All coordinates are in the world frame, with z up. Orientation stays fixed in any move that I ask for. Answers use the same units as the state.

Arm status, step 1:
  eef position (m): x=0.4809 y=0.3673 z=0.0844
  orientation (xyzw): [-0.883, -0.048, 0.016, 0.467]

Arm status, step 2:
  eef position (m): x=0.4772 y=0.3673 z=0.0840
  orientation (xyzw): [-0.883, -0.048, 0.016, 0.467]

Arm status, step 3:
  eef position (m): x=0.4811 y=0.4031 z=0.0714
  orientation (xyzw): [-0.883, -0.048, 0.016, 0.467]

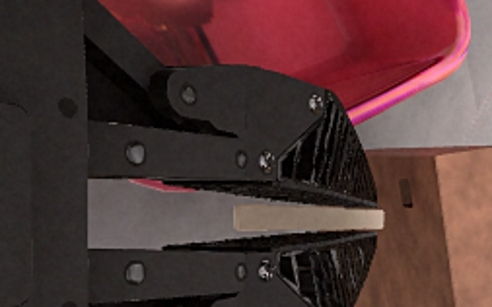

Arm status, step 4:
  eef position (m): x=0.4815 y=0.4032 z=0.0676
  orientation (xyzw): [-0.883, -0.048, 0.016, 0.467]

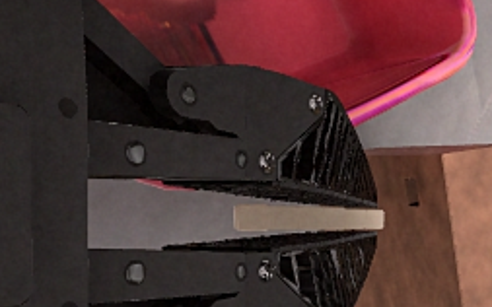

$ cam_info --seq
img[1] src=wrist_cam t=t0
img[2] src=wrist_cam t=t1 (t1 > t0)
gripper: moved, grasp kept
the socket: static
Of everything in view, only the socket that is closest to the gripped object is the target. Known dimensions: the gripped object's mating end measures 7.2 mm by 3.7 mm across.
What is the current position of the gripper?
x=0.4815 y=0.4032 z=0.0676

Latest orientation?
[-0.883, -0.048, 0.016, 0.467]
